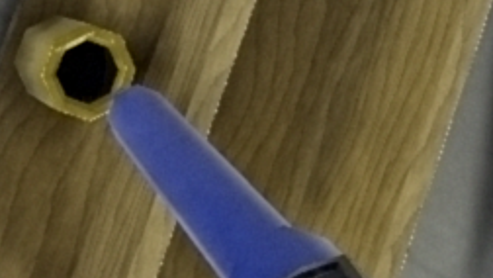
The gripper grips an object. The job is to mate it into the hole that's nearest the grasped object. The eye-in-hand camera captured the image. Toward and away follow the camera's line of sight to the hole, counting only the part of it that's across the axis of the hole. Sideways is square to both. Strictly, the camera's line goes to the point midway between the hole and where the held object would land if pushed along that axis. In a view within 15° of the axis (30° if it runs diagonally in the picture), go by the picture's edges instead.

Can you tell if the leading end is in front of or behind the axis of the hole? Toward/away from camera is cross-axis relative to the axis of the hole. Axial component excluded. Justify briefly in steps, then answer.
Leading end at (120, 95), hole at (88, 72)
Gap along the axis ≈ 3.0 mm
Pushed straight in, it lands at (116, 93)
Its miss has a component of 34.2 px away from the viewer
Scale that way ≈ 5.12 px/mm
Offset = 34.2 / 5.12 = 6.7 mm
Answer: Behind

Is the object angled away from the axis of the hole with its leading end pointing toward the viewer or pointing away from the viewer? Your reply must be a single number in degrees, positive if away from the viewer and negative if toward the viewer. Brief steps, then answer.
Leading end at (120, 95)
50 mm back along its center line: (184, 169)
If it were straight, that would be at (204, 135)
The difference has a component of 2.9 px toward the viewer
At about 6.22 px/mm, that's 2.9 / 6.22 = 0.5 mm
Its back end leans asin(0.5 / 50) = 1° that way, so its leading end points away from the viewer
Answer: +1

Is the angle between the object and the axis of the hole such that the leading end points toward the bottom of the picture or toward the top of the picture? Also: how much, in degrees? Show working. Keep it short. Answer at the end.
Leading end at (120, 95)
50 mm back along its center line: (184, 169)
If it were straight, that would be at (204, 135)
The difference has a component of 39.4 px toward the bottom of the picture
At about 6.68 px/mm, that's 39.4 / 6.68 = 5.9 mm
Its back end leans asin(5.9 / 50) = 7° that way, so its leading end points toward the top of the picture
Answer: Up, 7°

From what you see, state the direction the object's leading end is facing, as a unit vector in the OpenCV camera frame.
[-0.26, -0.12, 0.96]
